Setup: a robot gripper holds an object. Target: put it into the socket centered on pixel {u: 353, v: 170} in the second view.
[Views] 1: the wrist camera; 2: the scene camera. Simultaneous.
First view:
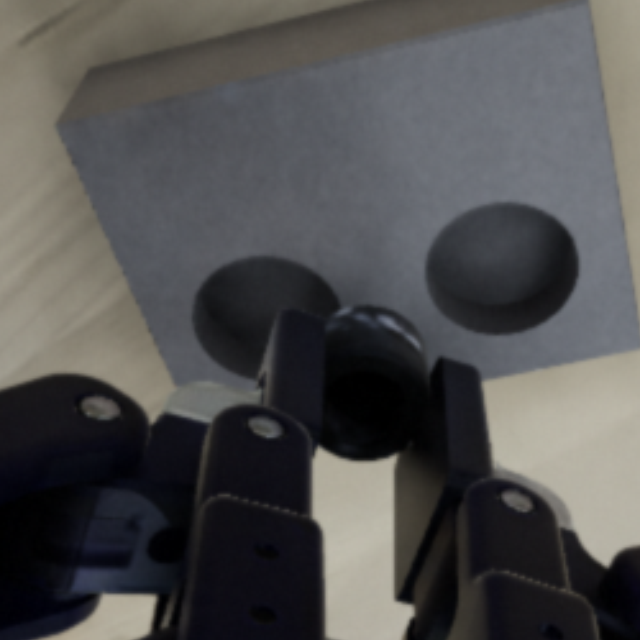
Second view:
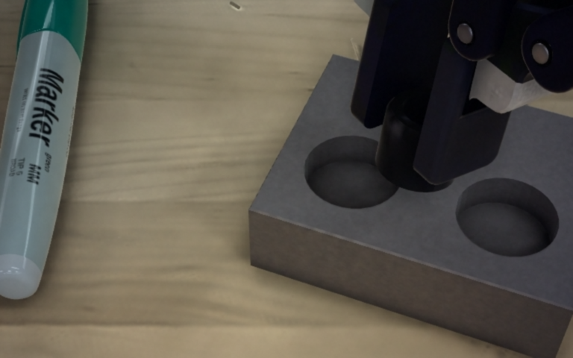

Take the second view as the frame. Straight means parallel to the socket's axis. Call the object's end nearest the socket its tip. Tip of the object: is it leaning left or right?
Left.
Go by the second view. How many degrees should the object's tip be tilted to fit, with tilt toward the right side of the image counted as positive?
5°
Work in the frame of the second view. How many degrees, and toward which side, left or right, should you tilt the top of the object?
5 degrees, left
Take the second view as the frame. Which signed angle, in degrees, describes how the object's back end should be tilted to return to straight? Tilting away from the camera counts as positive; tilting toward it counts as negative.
-8°
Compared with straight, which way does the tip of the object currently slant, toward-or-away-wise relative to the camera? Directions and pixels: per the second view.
Toward the camera
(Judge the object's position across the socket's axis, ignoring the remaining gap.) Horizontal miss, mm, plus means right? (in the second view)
16 mm
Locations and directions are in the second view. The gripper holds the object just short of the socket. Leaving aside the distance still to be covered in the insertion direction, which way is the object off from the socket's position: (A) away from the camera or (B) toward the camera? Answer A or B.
B
